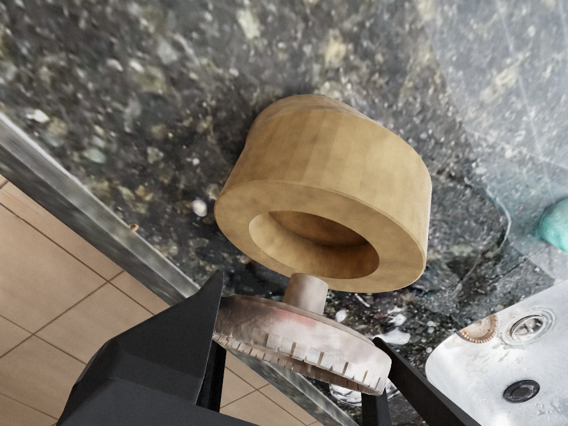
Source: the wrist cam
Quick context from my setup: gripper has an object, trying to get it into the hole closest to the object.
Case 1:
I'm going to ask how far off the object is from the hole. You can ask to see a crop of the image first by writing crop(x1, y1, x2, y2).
crop(230, 70, 500, 340)
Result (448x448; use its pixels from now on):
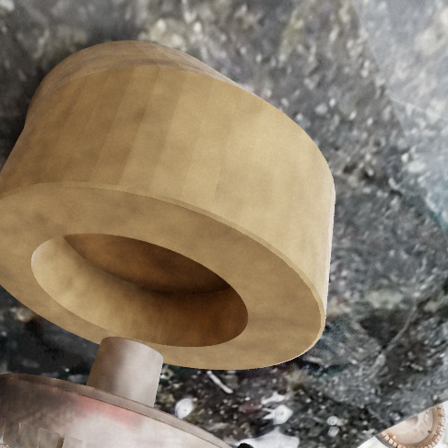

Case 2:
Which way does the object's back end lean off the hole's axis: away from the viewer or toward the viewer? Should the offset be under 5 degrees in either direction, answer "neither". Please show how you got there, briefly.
Leading end at (132, 349)
20 mm back along its center line: (113, 416)
If it were straight, that would be at (113, 416)
The difference has a component of 0.3 px away from the viewer
At about 0.79 px/mm, that's 0.3 / 0.79 = 0.4 mm
Its back end leans asin(0.4 / 20) = 1° that way, so its leading end points toward the viewer
So: neither

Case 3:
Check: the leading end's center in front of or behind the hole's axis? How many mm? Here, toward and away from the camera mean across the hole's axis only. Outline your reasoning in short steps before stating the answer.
Leading end at (132, 349), hole at (134, 297)
Gap along the axis ≈ 20.6 mm
Pushed straight in, it lands at (149, 290)
Its miss has a component of 12.0 px toward the viewer
Scale that way ≈ 1.33 px/mm
Offset = 12.0 / 1.33 = 9.0 mm
So: 9.0 mm in front
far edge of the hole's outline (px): (124, 335)
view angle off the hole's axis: 65 degrees
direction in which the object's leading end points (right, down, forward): [0.30, -0.82, 0.48]
